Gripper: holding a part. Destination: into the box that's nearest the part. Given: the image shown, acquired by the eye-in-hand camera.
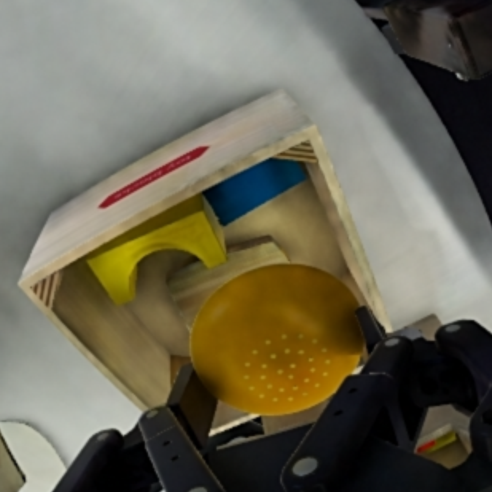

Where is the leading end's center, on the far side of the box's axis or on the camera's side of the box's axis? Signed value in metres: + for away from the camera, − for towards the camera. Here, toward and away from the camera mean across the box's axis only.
-0.001
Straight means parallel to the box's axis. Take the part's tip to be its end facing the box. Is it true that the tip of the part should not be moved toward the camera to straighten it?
No
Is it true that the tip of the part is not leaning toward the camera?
Yes
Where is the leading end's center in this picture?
(277, 337)
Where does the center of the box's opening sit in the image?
(229, 326)
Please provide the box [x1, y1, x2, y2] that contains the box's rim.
[29, 139, 392, 441]
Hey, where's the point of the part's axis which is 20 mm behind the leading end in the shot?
(287, 368)
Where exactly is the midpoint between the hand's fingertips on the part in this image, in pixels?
(283, 350)
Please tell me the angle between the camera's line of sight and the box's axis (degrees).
41°
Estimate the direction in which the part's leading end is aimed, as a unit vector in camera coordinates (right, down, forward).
[-0.22, -0.47, 0.85]
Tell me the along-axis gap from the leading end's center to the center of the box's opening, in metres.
0.015 m
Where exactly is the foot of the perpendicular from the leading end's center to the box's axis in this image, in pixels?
(234, 349)
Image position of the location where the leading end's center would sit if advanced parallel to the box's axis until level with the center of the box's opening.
(270, 314)
